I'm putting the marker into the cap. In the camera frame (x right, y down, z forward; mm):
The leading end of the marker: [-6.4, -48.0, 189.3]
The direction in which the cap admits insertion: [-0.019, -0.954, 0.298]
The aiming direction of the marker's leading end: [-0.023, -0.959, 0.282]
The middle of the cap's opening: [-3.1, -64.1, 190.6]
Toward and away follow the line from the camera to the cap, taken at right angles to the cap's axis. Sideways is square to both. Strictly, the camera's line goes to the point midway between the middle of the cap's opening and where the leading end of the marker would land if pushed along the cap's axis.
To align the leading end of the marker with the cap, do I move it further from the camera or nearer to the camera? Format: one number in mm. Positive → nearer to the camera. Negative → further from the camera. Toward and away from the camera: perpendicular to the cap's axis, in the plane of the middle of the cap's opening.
3.6
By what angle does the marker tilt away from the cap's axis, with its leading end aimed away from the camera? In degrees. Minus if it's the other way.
-1
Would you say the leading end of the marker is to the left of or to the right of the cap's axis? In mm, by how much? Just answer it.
3.5 mm left
